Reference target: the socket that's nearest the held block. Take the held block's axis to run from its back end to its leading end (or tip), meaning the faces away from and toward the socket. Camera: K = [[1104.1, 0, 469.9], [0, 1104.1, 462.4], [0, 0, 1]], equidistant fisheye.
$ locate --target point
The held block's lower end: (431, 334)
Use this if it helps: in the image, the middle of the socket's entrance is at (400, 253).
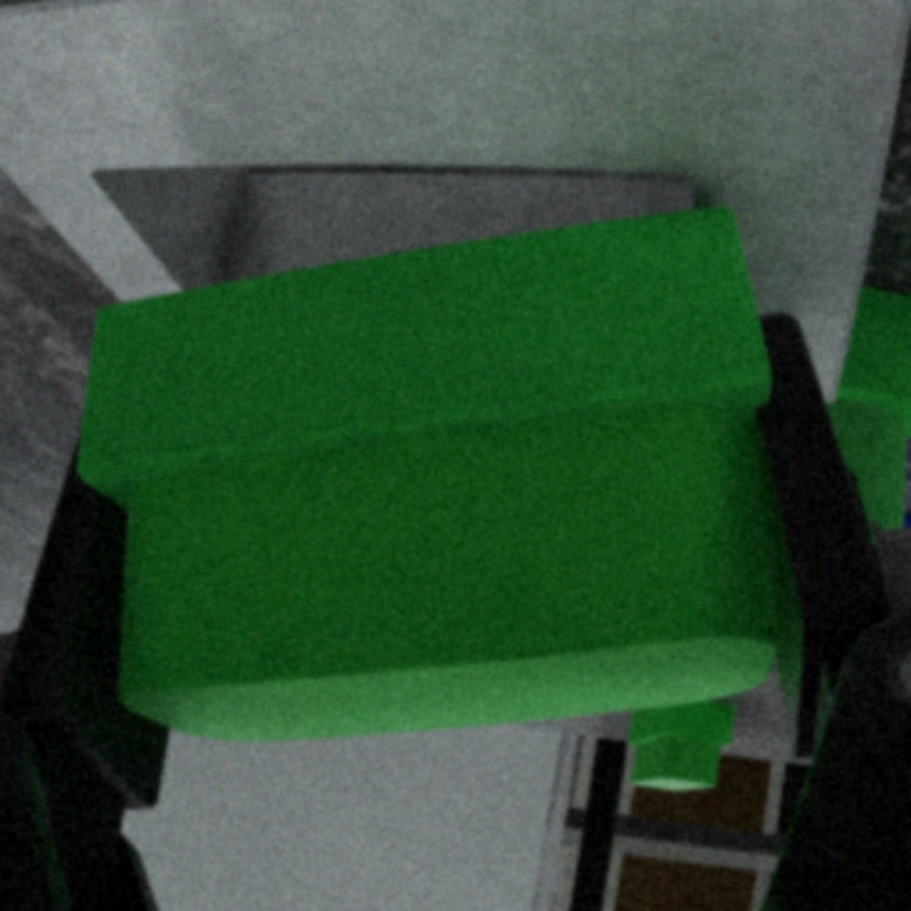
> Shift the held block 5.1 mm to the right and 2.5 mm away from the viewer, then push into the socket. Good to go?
Not yet. That move goes the wrong way. Swing the held block's back end 12° to the left and 6° away from the viewer, pivoting on its leading end. Move the held block 5.1 mm to the left and 2.5 mm away from the viewer. Then push it straight in.
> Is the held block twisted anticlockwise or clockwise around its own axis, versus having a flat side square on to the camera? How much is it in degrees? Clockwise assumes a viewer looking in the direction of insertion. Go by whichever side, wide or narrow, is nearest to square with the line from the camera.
Anticlockwise, 11°
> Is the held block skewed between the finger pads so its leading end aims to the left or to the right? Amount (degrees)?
0°
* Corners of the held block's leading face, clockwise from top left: (91, 307), (734, 202), (728, 364), (209, 436)
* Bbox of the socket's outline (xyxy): [85, 169, 699, 342]
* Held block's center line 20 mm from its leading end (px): (439, 512)
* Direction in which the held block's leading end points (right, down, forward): [-0.06, -0.91, 0.41]
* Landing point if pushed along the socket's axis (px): (448, 252)
